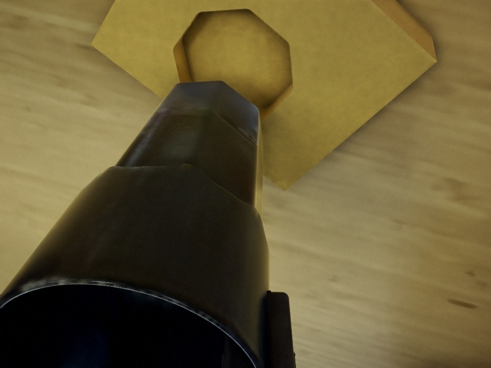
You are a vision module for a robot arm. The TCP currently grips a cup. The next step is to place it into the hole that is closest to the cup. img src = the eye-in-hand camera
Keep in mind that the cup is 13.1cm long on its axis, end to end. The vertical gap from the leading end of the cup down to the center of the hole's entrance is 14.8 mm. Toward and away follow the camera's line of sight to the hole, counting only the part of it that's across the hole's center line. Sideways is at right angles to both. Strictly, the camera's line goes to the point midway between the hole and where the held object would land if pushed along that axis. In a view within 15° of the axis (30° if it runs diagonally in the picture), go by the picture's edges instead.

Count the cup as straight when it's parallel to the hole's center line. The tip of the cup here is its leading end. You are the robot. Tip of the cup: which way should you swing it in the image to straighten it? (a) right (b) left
a
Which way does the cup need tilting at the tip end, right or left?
Right
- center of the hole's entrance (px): (232, 69)
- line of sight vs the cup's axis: 32 degrees
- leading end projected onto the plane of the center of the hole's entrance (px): (216, 114)
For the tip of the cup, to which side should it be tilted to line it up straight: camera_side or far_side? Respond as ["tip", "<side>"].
["tip", "camera_side"]
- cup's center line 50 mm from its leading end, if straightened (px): (174, 194)
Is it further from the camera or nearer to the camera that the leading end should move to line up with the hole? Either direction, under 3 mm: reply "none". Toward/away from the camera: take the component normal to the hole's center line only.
nearer
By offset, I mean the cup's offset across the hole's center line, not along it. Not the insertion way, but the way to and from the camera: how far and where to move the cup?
26.2 mm closer to the camera
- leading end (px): (208, 129)
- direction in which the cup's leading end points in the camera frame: [0.11, -0.60, 0.79]
